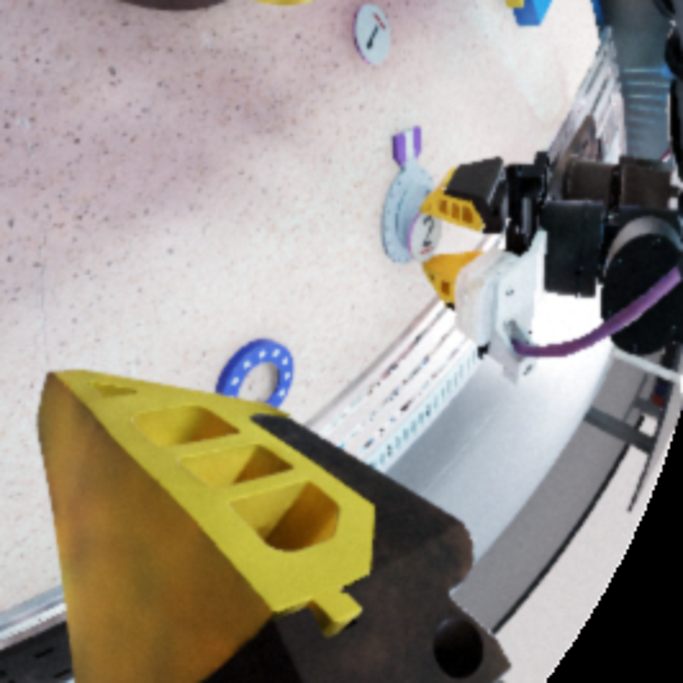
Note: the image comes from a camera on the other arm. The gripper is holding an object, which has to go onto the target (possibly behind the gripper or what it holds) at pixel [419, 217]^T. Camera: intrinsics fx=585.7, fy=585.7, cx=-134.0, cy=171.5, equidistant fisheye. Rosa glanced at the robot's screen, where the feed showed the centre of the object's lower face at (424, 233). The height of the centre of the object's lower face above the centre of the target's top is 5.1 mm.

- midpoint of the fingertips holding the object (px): (422, 235)
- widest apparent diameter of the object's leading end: 56 px
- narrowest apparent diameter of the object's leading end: 29 px
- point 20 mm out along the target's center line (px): (439, 222)
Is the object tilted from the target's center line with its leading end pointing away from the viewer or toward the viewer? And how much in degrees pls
4 degrees away
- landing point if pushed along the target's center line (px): (419, 232)
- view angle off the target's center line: 56 degrees
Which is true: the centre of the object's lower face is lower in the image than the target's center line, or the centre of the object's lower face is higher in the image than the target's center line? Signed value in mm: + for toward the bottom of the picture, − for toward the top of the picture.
10
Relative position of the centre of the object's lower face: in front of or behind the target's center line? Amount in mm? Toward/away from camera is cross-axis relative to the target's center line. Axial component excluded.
Can't tell exactly from this view: probably between 5 mm in front and 11 mm behind. I'd look again from closer, or from another side.
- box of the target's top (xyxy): [402, 184, 436, 249]
